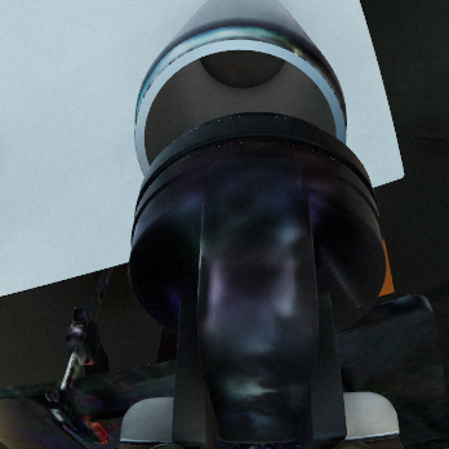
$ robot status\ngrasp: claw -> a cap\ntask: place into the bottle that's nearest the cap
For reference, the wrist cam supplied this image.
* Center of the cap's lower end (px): [256, 200]
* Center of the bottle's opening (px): [240, 145]
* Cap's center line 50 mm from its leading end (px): [258, 327]
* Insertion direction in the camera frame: [0.03, -0.46, 0.89]
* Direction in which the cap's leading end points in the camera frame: [0.03, -0.63, 0.78]
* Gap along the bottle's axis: 0.0173 m
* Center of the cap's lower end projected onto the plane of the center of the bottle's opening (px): [255, 176]

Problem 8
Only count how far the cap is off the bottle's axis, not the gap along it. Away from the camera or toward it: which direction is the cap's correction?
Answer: Toward the camera.

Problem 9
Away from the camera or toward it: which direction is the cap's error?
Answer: Away from the camera.

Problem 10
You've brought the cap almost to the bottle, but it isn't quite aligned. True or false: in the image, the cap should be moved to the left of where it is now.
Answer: True

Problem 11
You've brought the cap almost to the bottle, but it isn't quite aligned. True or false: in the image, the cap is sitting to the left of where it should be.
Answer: False

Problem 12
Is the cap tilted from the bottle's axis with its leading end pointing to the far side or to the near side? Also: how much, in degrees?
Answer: Near side, 11.5 degrees

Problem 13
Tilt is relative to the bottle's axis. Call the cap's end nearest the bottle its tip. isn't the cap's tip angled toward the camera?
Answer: yes
